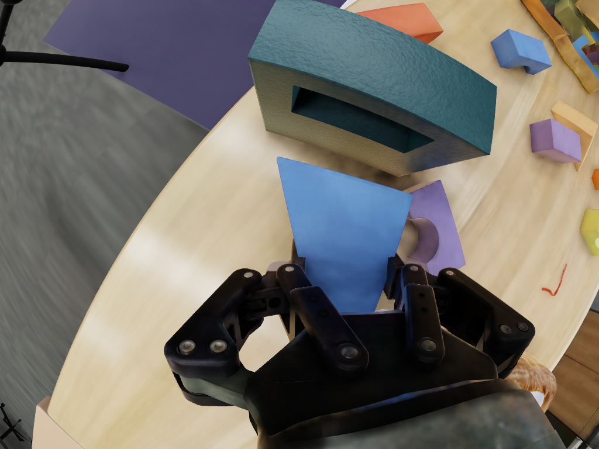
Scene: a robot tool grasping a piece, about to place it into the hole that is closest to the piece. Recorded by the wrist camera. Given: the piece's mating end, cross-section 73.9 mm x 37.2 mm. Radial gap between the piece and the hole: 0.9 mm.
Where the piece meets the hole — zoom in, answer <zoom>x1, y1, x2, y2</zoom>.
<zoom>240, 0, 540, 300</zoom>
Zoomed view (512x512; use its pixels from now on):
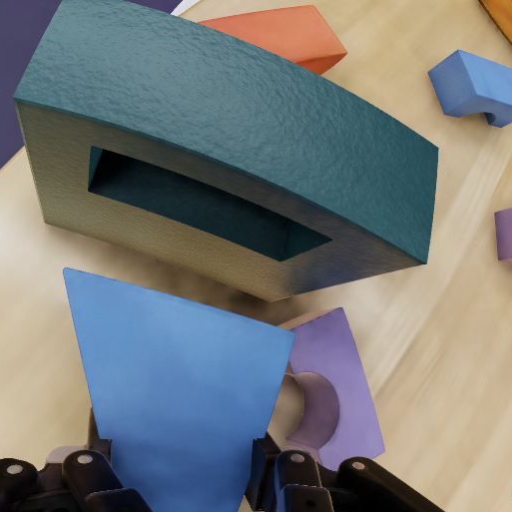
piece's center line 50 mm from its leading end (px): (136, 439)
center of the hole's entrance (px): (202, 209)
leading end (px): (175, 298)
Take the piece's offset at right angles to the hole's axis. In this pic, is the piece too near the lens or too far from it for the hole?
Too far
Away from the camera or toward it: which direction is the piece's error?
Away from the camera.
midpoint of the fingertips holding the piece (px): (167, 427)
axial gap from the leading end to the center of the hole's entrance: 28.9 mm
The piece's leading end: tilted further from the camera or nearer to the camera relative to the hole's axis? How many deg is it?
nearer, 8°
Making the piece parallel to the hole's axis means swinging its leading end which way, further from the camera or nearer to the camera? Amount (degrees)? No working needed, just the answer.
further, 8°
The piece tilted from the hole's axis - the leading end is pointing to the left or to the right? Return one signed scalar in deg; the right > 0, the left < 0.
-2
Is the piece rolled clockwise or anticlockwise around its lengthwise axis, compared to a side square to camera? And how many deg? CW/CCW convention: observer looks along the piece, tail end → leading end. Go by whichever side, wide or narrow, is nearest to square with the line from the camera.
clockwise, 10°
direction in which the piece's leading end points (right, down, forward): [0.25, -0.95, -0.18]
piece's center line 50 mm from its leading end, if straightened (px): (129, 442)
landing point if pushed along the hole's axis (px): (199, 219)
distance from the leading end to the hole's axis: 10.4 mm
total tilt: 8°
